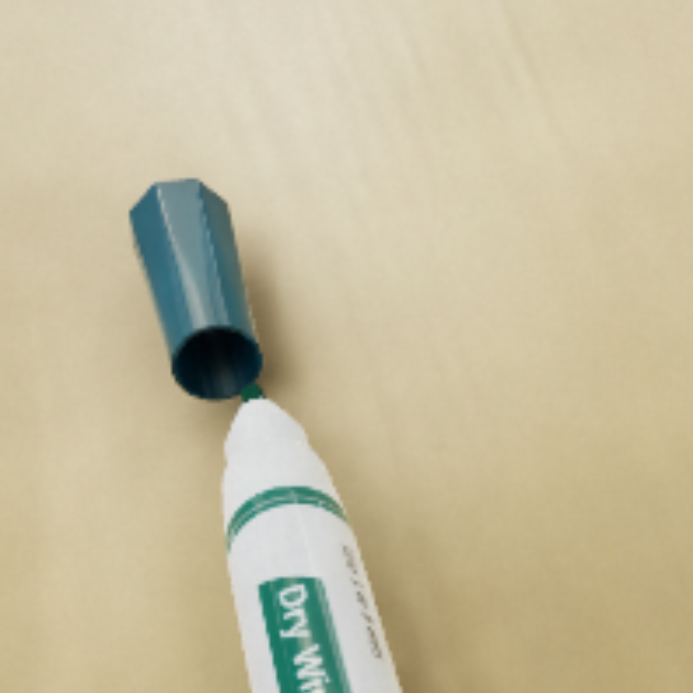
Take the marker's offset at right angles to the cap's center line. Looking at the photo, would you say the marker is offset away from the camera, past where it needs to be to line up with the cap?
No
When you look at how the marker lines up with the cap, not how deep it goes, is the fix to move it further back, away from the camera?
Yes
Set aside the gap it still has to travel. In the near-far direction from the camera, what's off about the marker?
It's too near the camera.
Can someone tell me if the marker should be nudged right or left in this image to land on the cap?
It should be nudged left.
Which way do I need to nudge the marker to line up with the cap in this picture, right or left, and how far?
Left, 4.3 mm
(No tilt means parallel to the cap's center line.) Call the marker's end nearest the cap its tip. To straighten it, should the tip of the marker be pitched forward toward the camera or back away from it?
The tip should be pitched forward toward the camera.
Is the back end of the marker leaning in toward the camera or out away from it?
toward
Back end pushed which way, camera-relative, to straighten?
Away from the camera.
